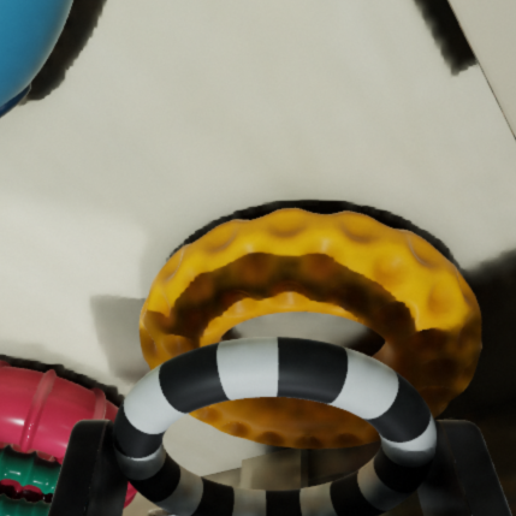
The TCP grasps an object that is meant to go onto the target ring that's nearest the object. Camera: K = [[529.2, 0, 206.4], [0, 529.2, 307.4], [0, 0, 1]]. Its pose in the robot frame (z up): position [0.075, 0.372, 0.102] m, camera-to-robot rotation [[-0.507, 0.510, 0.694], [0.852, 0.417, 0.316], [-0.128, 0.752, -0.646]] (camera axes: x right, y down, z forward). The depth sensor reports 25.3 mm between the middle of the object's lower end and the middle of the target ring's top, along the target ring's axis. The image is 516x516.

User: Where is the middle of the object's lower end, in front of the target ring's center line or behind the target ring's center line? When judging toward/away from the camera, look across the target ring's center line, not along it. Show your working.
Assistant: Leading end at [268, 430], target ring at [300, 383]
Gap along the axis ≈ 25.3 mm
Pushed straight on, it lands at [274, 331]
Its miss has a component of 50.4 px toward the viewer
Scale that way ≈ 2.4 px/mm
Offset = 50.4 / 2.4 = 21.0 mm
Answer: in front
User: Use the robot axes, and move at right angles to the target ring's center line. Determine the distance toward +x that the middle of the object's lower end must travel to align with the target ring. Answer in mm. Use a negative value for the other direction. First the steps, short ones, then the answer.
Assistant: Move to the right ≈ 6.8 mm, along [-0.59, 0.81, 0.00]
Move away from the viewer ≈ 21.0 mm, along [0.81, 0.59, 0.00]
x: 6.8 × -0.59 + 21.0 × 0.81 = 13.0 mm
Answer: 13.0
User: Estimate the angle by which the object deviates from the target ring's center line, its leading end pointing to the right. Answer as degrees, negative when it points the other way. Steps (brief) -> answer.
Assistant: Leading end at [268, 430]
10 mm back along its center line: [269, 476]
If it were straight, that would be at [265, 478]
The difference has a component of 4.3 px to the right
At about 5.39 px/mm, that's 4.3 / 5.39 = 0.8 mm
Its tail end leans asin(0.8 / 10) = 5° that way, so its leading end points to the left
Answer: -5
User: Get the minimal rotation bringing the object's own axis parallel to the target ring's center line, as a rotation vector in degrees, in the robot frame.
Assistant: [1, 7, 0]
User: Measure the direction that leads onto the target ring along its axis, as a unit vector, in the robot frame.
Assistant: [0.00, 0.00, -1.00]
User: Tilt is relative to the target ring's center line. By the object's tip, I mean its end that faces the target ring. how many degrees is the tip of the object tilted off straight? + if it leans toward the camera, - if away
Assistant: -5°
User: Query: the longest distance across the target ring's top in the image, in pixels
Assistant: 310 px
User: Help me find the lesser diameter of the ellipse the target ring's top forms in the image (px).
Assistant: 172 px
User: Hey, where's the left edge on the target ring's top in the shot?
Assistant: [154, 375]
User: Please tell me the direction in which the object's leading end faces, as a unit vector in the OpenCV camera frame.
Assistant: [0.06, -0.69, 0.72]
